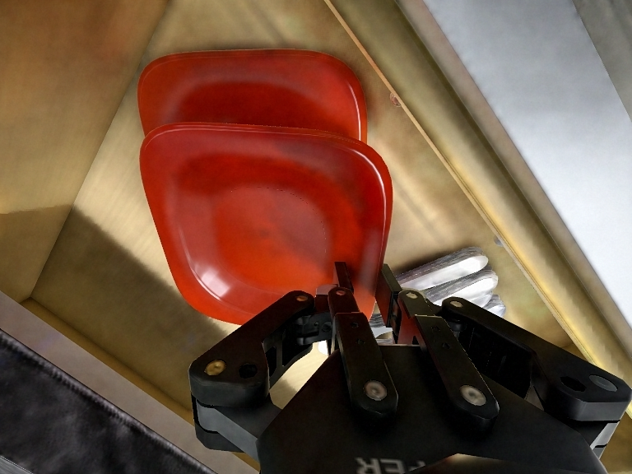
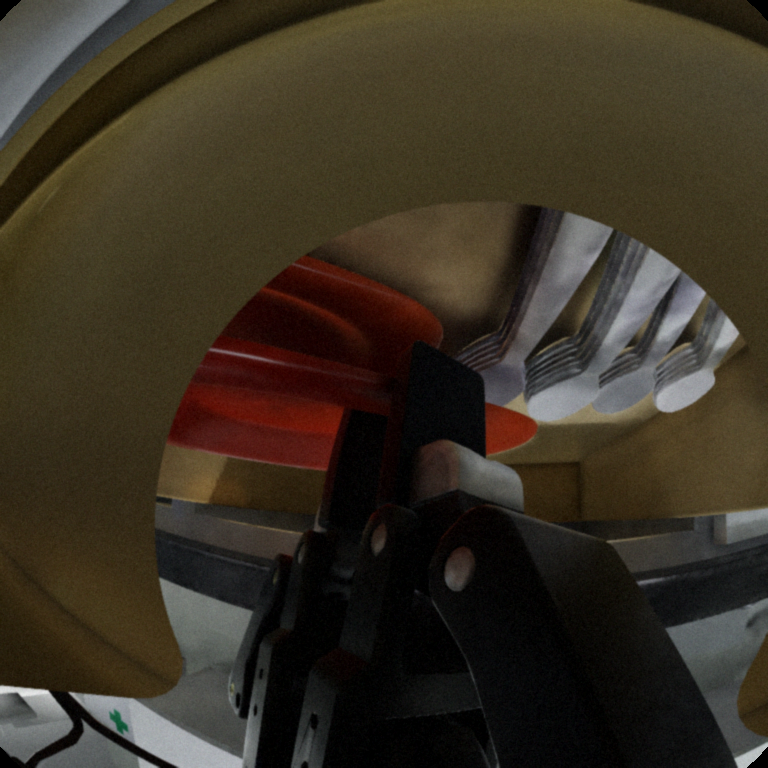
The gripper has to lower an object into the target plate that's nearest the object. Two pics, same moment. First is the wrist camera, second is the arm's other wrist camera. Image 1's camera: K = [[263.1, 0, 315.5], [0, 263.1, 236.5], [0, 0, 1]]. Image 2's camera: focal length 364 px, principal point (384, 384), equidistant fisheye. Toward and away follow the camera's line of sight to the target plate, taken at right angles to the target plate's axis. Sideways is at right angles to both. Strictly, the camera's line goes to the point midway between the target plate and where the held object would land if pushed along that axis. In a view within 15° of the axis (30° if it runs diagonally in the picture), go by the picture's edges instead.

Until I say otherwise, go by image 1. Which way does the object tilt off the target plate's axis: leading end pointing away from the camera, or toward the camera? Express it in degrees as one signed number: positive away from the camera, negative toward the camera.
-0.5
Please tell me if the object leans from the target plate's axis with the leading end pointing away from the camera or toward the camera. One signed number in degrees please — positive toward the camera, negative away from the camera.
0.5
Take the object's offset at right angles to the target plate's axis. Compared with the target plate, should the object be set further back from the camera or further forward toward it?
Further forward
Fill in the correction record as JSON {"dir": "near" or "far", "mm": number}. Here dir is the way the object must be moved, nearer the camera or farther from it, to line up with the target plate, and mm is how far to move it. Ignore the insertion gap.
{"dir": "near", "mm": 7.5}
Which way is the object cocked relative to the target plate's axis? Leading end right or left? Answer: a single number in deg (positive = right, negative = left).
-1.5
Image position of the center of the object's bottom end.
(269, 241)
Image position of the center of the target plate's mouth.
(249, 185)
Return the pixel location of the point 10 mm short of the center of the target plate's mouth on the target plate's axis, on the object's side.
(243, 190)
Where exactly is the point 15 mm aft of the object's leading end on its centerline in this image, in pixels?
(261, 253)
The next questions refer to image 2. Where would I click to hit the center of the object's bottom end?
(293, 407)
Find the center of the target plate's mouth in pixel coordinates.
(224, 356)
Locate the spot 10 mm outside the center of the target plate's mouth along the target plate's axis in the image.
(219, 376)
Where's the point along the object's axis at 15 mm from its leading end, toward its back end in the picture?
(289, 443)
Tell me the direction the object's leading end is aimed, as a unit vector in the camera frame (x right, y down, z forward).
[0.04, -0.94, 0.35]
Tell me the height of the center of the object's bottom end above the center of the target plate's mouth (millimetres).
21.9 mm
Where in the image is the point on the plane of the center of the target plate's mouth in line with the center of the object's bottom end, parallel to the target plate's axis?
(301, 357)
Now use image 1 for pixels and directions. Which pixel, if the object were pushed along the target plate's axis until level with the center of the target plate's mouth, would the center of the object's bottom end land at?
(280, 227)
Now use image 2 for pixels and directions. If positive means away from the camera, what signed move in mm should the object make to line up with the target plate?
+16.7 mm
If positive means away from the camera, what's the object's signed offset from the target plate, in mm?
-16.7 mm
